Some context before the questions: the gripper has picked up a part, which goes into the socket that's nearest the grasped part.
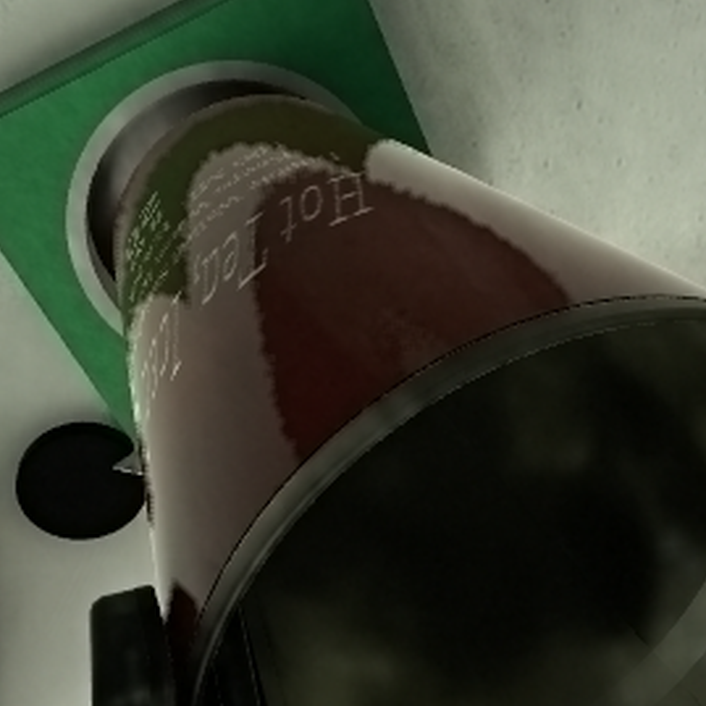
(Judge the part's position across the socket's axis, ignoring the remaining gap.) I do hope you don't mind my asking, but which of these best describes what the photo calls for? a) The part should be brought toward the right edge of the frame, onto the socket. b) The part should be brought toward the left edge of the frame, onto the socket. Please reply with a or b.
b

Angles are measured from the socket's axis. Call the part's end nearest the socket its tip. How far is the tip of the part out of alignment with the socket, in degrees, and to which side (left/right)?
5.1 degrees, left

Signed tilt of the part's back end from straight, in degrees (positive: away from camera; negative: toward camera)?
+3.0°

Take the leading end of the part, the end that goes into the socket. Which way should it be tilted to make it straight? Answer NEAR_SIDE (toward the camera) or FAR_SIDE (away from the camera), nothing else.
FAR_SIDE

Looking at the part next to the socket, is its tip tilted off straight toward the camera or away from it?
Its tip is tilted off toward the camera.
